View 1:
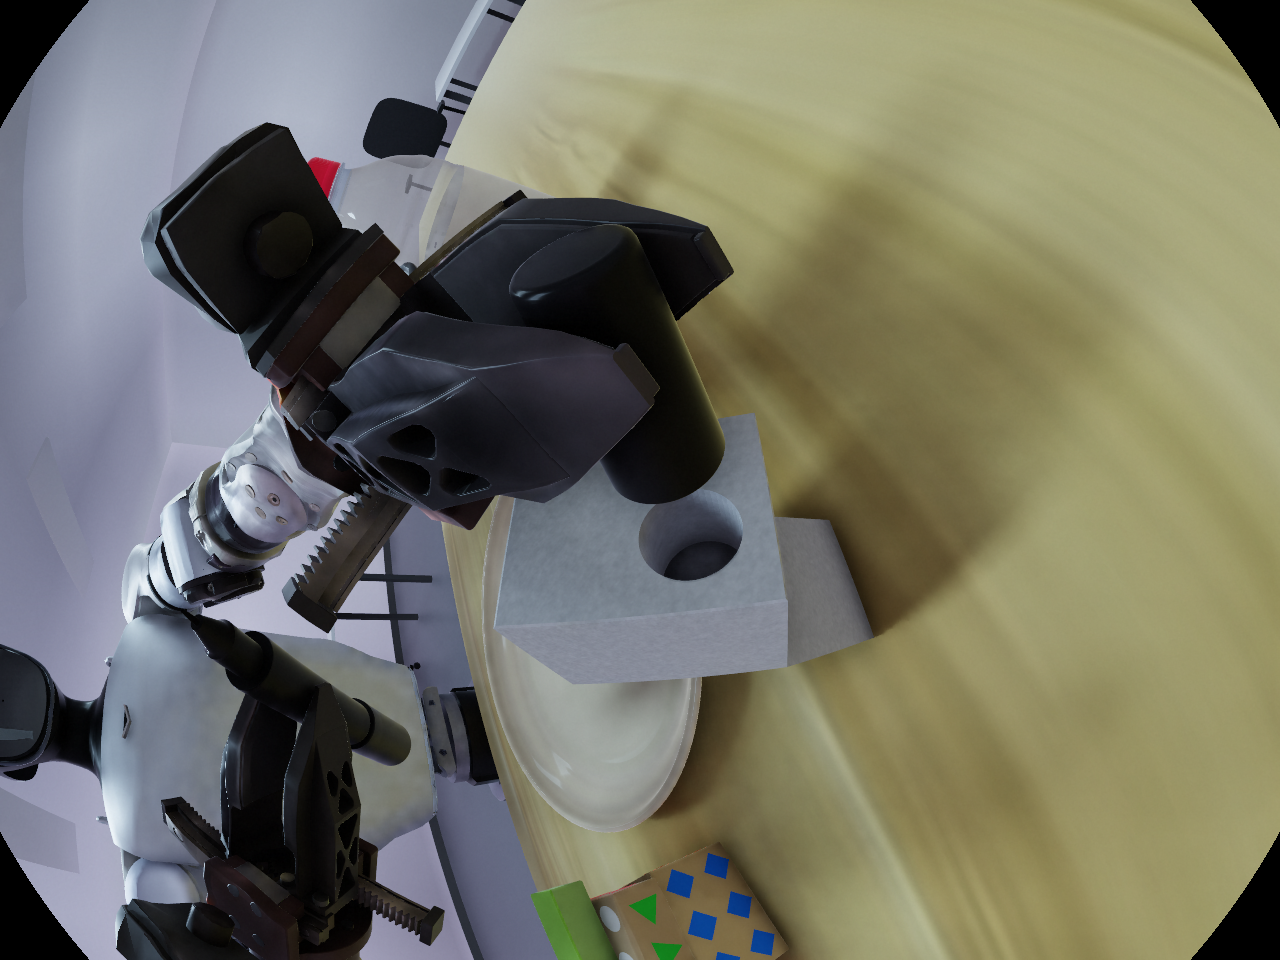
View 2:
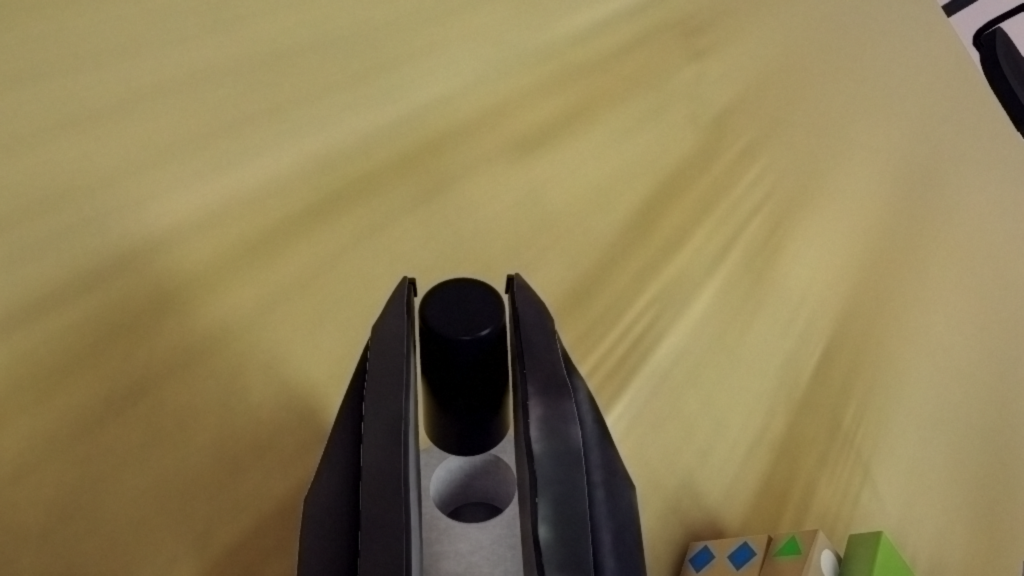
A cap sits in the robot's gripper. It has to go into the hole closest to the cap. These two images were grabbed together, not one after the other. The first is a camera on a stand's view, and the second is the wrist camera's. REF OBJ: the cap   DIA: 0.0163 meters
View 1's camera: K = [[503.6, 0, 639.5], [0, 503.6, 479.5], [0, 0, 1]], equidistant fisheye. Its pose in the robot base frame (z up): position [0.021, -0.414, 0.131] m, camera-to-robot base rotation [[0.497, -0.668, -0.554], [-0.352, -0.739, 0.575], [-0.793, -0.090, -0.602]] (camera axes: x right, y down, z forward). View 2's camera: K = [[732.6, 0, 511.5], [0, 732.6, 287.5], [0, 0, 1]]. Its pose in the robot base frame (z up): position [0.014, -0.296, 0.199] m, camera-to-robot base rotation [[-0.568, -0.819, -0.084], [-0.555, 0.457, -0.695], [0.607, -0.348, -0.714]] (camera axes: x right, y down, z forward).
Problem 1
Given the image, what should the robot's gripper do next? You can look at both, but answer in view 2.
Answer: Tilt the cap's rear end 6° farther from the camera, pivoting on its leading end. Then push it straight in.
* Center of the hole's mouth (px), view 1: (689, 532)
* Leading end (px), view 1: (666, 455)
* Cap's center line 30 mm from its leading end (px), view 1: (569, 259)
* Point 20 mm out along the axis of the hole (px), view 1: (663, 456)
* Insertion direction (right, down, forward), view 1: [0.26, 0.59, 0.77]
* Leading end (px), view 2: (467, 419)
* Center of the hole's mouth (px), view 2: (473, 485)
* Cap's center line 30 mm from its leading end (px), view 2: (461, 307)
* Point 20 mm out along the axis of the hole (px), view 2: (469, 419)
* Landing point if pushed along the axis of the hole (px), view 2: (471, 484)
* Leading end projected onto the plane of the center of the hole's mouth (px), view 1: (692, 531)

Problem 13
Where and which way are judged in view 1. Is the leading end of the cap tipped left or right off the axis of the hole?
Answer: Right

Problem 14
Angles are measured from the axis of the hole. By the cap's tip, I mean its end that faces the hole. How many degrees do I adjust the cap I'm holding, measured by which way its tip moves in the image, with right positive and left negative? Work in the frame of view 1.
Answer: -5°

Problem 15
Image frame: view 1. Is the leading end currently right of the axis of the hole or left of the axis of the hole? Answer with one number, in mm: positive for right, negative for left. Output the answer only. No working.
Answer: 0.4
